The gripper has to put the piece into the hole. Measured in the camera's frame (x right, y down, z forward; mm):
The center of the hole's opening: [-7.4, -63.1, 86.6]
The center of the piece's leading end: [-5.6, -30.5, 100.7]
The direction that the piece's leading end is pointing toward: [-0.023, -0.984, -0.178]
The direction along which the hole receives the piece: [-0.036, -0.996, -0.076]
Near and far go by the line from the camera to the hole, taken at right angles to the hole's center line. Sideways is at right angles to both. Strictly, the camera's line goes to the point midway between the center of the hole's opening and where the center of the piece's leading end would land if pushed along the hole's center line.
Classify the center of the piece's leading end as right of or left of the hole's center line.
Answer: Right

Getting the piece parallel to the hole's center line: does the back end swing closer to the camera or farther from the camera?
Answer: Closer

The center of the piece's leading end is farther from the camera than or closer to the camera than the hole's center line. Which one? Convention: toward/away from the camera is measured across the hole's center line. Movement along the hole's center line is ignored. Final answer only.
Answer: Farther

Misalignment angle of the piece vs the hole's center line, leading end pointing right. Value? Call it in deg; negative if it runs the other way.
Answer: 0
